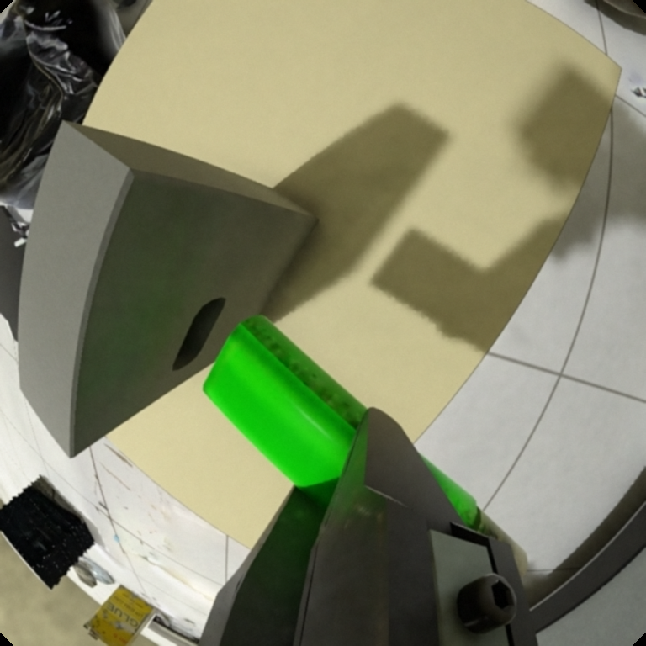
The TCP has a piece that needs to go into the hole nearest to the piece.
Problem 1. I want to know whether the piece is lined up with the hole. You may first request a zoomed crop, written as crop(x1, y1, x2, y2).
crop(90, 230, 390, 530)
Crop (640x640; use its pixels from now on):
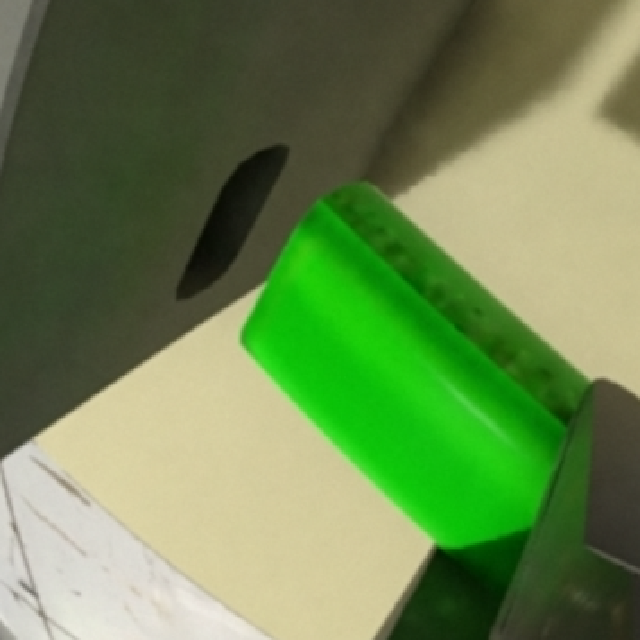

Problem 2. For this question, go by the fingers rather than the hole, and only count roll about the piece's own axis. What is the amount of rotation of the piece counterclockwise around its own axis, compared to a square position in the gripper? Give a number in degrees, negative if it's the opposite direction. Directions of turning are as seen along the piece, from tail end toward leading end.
0

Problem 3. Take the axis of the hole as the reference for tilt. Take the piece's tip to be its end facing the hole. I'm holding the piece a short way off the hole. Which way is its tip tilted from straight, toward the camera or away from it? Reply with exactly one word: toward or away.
away

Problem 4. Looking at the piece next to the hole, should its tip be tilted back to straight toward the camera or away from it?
Its tip should be tilted back toward the camera.

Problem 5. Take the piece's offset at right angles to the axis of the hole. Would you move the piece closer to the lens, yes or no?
No

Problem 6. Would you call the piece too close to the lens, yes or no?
Yes

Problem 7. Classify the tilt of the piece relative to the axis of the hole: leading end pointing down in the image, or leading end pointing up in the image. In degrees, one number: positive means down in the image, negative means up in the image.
-6

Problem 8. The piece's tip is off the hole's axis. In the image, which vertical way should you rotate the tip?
Down
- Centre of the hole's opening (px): (230, 225)
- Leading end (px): (304, 267)
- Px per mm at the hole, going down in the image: 7.6
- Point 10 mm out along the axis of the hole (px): (287, 273)
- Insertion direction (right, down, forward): [-0.80, -0.60, 0.05]
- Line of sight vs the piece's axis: 69°
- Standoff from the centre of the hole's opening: 14 mm
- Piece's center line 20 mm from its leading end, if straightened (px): (454, 383)
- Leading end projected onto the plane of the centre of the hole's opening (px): (210, 187)
